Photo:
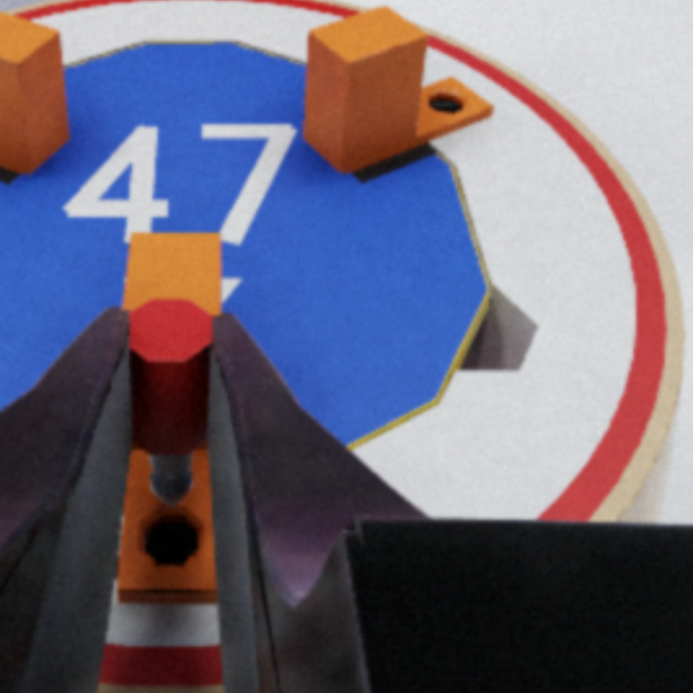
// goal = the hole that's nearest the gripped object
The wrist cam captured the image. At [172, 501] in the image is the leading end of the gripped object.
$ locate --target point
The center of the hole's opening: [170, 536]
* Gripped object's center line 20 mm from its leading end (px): [169, 394]
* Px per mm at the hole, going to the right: 7.2
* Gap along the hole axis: 1.4 mm
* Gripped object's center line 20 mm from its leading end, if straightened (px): [168, 406]
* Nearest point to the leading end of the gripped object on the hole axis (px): [170, 530]
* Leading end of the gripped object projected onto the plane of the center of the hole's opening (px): [172, 507]
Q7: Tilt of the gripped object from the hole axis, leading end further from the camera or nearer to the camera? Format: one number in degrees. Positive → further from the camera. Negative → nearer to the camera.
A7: -6
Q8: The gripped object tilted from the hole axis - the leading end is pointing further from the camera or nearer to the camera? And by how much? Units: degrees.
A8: 6° nearer
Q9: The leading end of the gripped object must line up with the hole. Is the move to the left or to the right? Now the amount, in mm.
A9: 0.4 mm left
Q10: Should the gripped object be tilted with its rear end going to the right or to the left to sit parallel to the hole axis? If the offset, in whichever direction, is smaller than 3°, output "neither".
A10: neither
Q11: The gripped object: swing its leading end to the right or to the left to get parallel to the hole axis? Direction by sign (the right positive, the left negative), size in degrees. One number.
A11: 1
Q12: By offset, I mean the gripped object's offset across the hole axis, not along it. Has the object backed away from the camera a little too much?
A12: Yes
